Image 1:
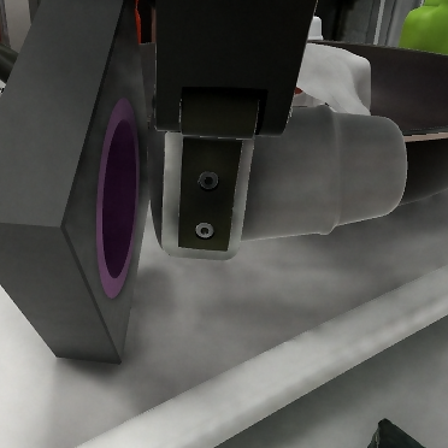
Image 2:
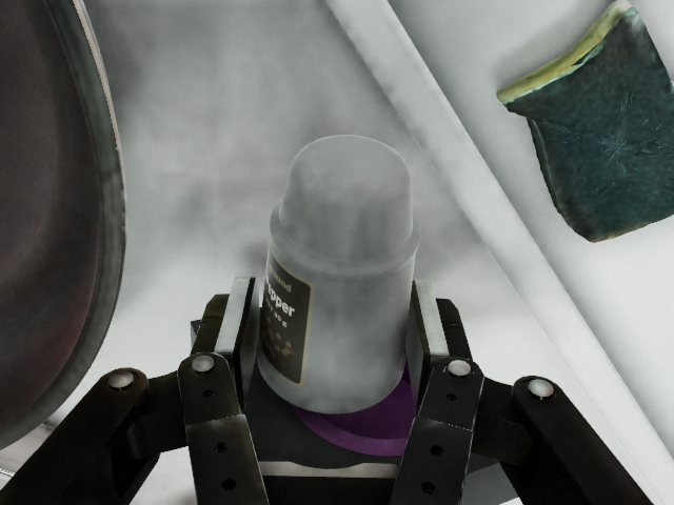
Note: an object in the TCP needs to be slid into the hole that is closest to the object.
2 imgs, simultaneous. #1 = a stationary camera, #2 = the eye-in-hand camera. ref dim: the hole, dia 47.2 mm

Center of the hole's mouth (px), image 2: [375, 380]
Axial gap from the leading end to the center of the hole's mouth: 10.0 mm
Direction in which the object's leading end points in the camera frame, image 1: [-0.98, 0.04, 0.19]
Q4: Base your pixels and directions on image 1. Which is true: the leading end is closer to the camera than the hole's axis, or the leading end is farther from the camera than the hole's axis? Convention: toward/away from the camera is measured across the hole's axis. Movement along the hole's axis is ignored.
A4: Farther
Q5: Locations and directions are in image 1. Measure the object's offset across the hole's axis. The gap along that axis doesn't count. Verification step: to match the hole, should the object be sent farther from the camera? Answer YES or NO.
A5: NO
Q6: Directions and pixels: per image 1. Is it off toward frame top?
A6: Yes
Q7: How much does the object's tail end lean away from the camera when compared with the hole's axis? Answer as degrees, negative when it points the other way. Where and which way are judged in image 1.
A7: -3
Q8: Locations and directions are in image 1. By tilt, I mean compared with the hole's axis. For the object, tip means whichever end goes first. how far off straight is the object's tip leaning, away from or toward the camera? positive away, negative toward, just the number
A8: +3°
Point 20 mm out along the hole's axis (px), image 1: [188, 204]
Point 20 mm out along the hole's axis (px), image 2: [383, 332]
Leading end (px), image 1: [161, 181]
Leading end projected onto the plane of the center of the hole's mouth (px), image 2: [328, 375]
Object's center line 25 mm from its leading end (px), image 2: [337, 294]
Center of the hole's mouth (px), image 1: [121, 200]
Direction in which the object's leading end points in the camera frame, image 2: [-0.08, 0.76, 0.65]
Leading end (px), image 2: [331, 352]
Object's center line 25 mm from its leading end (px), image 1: [239, 176]
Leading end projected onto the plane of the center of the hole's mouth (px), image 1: [131, 179]
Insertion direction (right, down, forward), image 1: [-0.99, -0.08, 0.13]
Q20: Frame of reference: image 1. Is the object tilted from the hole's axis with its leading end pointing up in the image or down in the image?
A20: Down
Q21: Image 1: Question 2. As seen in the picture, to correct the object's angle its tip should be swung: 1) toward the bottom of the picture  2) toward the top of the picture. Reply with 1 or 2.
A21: 2
